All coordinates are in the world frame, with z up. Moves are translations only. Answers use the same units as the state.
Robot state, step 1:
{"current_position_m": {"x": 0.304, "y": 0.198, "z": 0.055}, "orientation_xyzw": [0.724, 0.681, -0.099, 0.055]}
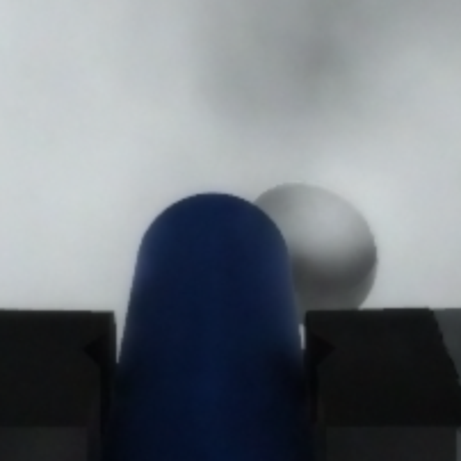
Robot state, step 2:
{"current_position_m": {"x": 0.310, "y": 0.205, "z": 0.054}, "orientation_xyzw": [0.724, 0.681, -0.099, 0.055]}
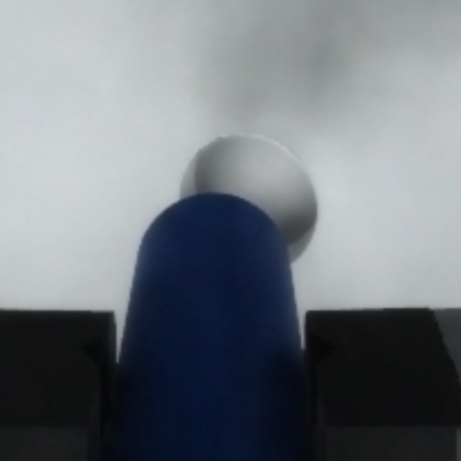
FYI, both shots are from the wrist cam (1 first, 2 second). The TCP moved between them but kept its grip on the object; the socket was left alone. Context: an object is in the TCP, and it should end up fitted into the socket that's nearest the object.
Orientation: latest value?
[0.724, 0.681, -0.099, 0.055]

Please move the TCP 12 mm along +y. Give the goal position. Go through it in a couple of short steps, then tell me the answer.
Now at {"x": 0.310, "y": 0.205, "z": 0.054}
Move by {"x": 0.000, "y": 0.012, "z": 0.000}
x: 0.310 + 0.000 = 0.310
y: 0.205 + 0.012 = 0.217
z: 0.054 + 0.000 = 0.054
=> {"x": 0.310, "y": 0.217, "z": 0.054}

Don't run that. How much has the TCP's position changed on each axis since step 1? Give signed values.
{"x": 0.006, "y": 0.007, "z": -0.001}
